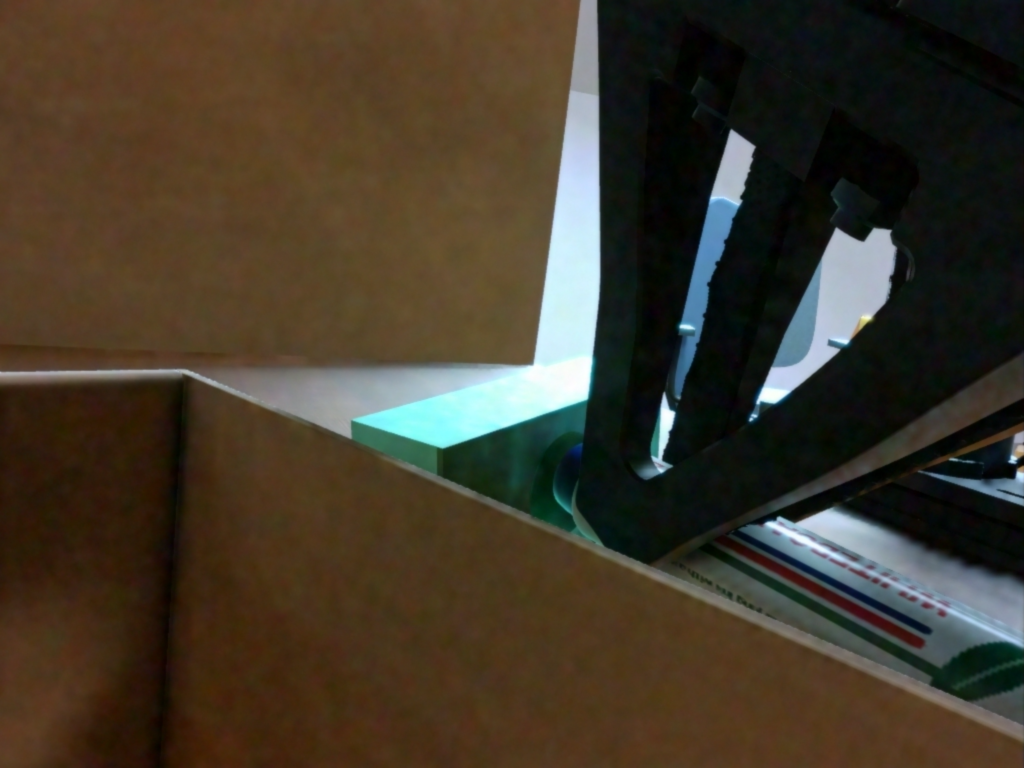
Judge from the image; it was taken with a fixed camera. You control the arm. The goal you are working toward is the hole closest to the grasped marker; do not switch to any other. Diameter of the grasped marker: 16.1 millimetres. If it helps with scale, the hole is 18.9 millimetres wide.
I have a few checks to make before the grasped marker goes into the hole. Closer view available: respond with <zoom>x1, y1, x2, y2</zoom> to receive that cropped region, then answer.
<zoom>380, 148, 1000, 768</zoom>
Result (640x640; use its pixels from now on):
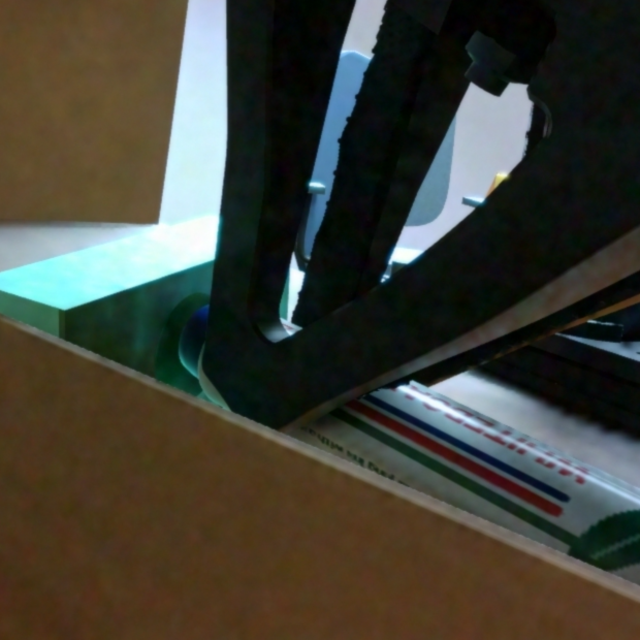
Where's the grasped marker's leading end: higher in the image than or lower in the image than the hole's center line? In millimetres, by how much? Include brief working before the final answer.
Leading end at (202, 335), hole at (191, 348)
Gap along the axis ≈ 1.5 mm
Pushed straight in, it lands at (195, 333)
Its miss has a component of 15.3 px toward the top of the picture
Scale that way ≈ 6.11 px/mm
Offset = 15.3 / 6.11 = 2.5 mm
Answer: Higher, 2.5 mm
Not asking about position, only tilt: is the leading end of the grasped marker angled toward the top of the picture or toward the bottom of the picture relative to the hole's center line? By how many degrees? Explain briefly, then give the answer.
Leading end at (202, 335)
50 mm back along its center line: (479, 486)
If it were straight, that would be at (523, 430)
The difference has a component of 65.3 px toward the bottom of the picture
At about 8.24 px/mm, that's 65.3 / 8.24 = 7.9 mm
Its rear end leans asin(7.9 / 50) = 9° that way, so its leading end points toward the top of the picture
Answer: Up, 9°
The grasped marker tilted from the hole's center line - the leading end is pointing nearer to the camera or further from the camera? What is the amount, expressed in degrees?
Further, 9°
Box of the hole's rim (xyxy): [154, 292, 224, 404]
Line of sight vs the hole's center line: 56°
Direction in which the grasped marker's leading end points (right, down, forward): [-0.60, -0.27, 0.75]
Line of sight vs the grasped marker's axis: 48°
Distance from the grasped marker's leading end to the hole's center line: 2.5 mm
